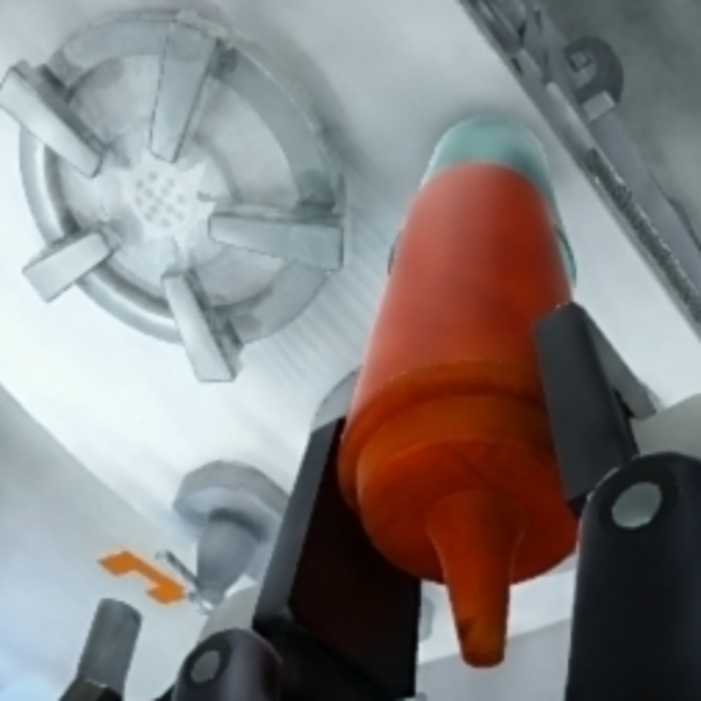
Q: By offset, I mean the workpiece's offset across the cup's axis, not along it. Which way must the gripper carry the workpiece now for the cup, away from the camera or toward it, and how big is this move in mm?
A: Away from the camera, 17 mm.
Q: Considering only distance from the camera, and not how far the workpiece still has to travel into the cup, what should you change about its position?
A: Move it farther from the camera
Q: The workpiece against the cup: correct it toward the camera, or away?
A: away
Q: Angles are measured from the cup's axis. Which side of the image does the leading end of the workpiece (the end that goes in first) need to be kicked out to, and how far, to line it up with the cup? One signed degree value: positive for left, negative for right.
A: -1.5°
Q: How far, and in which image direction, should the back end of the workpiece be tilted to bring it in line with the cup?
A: 1.5° to the left
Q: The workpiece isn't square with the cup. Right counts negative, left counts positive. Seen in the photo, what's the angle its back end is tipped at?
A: -1.5°
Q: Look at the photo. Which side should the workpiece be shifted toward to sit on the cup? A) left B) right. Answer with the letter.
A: B
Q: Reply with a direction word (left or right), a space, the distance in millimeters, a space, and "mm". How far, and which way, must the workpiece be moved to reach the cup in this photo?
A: right 1 mm
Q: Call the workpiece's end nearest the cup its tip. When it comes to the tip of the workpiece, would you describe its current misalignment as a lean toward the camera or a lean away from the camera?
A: Away
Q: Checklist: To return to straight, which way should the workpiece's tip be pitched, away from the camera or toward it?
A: The tip should be pitched 6.1° toward the camera.
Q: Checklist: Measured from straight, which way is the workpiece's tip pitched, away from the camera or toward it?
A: The tip is pitched 6.1° away from the camera.
